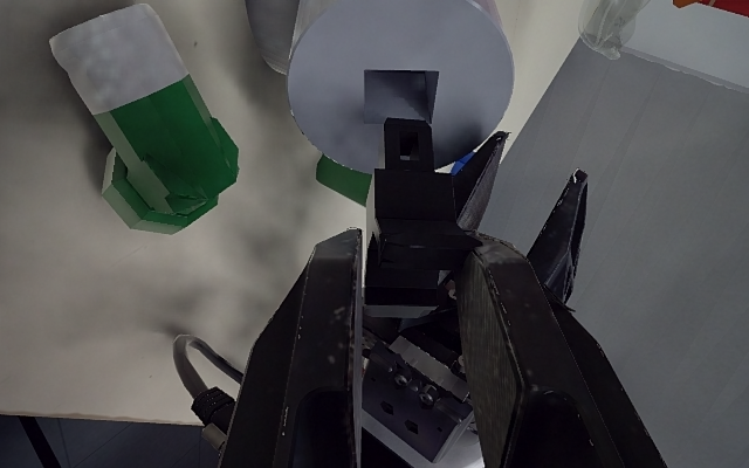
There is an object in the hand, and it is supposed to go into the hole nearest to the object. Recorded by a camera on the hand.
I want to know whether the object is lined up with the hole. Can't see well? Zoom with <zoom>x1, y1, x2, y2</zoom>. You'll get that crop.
<zoom>220, 20, 580, 380</zoom>
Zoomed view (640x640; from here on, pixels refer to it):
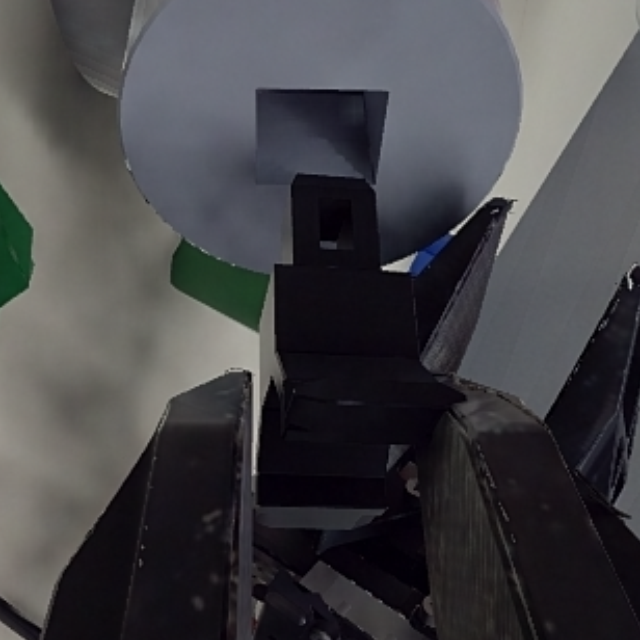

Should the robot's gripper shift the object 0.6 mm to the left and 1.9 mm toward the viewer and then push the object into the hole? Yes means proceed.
No. Tilt the object's tail end 11° toward the viewer, pivoting on its leading end. Roll it 6° anticlockwise, as seen from its tail end. Then make that move, and push it straight in.

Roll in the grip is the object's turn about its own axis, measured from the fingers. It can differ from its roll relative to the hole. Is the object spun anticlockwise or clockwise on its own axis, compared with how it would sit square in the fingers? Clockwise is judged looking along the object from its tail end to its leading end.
clockwise
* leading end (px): [326, 192]
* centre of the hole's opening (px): [318, 139]
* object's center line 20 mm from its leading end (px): [332, 311]
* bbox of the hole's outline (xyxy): [254, 88, 389, 186]
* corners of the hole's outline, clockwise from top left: [255, 88], [389, 90], [375, 186], [254, 184]
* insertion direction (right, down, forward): [-0.01, -0.79, 0.61]
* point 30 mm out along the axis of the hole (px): [327, 283]
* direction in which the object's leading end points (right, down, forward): [-0.01, -0.90, 0.44]

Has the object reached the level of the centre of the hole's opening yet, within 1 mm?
no
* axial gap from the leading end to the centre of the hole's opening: 10.0 mm
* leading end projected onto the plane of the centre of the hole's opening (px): [323, 149]
